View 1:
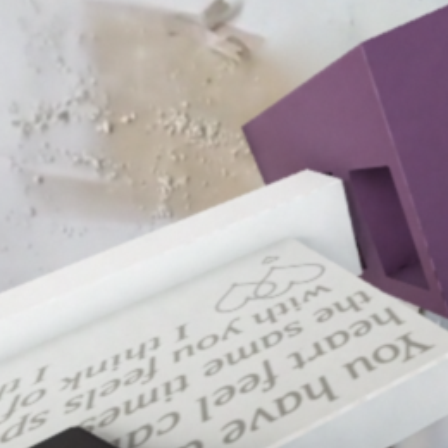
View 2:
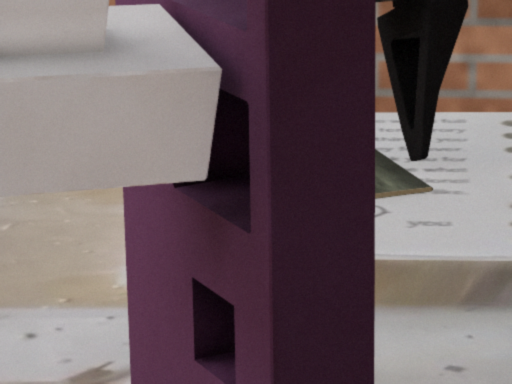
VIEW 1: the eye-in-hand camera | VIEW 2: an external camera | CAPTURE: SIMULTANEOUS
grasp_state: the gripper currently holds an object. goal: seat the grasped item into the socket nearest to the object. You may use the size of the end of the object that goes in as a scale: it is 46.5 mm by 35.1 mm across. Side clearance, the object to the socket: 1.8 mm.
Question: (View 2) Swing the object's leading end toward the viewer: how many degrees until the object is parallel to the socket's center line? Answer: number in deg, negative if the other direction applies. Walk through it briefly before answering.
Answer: Leading end at [183, 90]
50 mm back along its center line: [17, 100]
If it were straight, that would be at [21, 115]
The difference has a component of 1.7 px away from the viewer
At about 1.24 px/mm, that's 1.7 / 1.24 = 1.4 mm
Its tail end leans asin(1.4 / 50) = 2° that way, so its leading end points toward the viewer
Answer: -2
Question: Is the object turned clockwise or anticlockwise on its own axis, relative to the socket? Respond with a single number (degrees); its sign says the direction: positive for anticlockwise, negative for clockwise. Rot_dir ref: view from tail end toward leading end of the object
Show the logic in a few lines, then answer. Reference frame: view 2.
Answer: Across its leading end, its midline runs from [176, 145] to [191, 34]
Matched to the socket, that would run from [181, 149] to [186, 30]
So it's rolled about 11° clockwise
Answer: -11
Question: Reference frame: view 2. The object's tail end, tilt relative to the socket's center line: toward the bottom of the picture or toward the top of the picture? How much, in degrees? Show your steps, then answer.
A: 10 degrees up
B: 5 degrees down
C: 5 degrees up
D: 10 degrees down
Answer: Leading end at [183, 90]
50 mm back along its center line: [17, 100]
If it were straight, that would be at [21, 115]
The difference has a component of 15.8 px toward the top of the picture
At about 3.63 px/mm, that's 15.8 / 3.63 = 4.4 mm
Its tail end leans asin(4.4 / 50) = 5° that way, so its leading end points toward the bottom of the picture
Answer: C
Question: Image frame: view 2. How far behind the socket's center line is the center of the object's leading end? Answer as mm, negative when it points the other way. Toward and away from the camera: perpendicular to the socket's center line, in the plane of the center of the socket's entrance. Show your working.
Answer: View 2: leading end at [183, 90], socket at [209, 146]
View 1: leading end at [335, 220], socket at [336, 220]
Let g be the gap along the axis, d the offset away from view 2's camera, and s the offset downward in view 2
s ≈ -17.2 mm
In view 2 it looks 4.4 mm out along the axis: 0.9 g + 0.43 d + 0.01 s = 4.4
In view 1 it looks -0.2 mm across the axis (down is positive): -0.99 d + 0.11 s = -0.2
Solving: g = 5.9 mm, d = -1.7 mm
Answer: -1.7
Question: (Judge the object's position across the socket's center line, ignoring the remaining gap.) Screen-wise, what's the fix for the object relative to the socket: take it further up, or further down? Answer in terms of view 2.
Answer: Take it further down on the screen.
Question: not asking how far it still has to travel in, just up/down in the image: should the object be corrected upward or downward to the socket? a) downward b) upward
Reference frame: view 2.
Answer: a
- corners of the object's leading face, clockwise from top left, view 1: [307, 168], [342, 178], [363, 274], [329, 254]
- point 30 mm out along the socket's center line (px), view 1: [284, 245]
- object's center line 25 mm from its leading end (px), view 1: [288, 240]
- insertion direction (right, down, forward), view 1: [0.89, -0.44, 0.12]
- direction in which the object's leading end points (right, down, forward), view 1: [0.89, -0.42, 0.21]
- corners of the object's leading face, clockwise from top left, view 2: [160, 2], [223, 67], [207, 181], [147, 111]
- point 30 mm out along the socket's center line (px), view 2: [114, 163]
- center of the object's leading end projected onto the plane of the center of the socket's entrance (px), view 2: [202, 87]
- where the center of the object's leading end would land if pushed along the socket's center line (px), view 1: [346, 215]
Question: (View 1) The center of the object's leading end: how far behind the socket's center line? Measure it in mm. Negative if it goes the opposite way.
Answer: -17.3
